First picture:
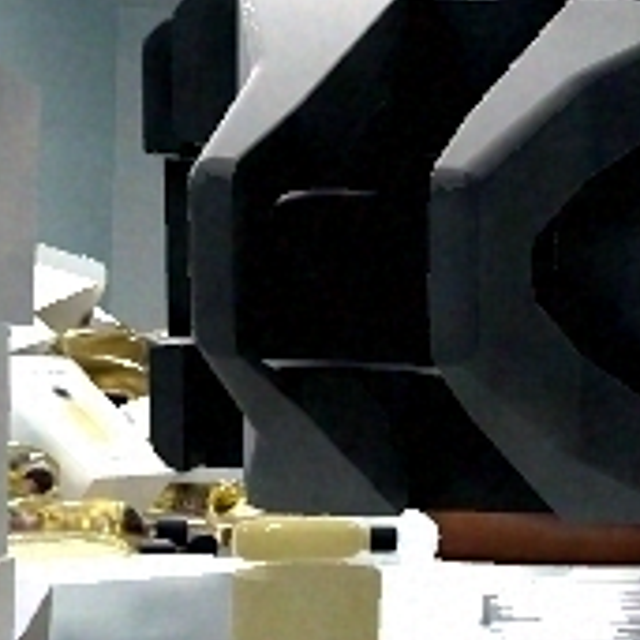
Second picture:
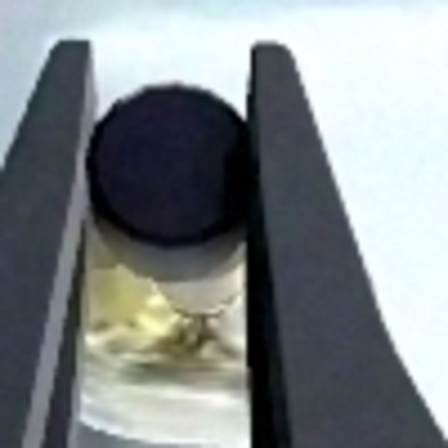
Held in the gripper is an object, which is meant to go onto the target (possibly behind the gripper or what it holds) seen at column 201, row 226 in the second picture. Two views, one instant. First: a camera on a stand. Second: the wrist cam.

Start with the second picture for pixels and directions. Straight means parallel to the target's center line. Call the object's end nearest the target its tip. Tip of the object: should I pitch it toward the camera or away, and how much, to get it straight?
Toward, 2°
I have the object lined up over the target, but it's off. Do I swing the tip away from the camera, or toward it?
Toward the camera.
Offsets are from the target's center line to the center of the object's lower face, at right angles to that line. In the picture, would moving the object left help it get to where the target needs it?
No
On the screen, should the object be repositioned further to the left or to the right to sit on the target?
It should be repositioned further to the right.
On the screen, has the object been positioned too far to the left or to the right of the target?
It has been positioned too far to the left.
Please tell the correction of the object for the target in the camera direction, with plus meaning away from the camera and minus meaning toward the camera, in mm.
+2.9 mm
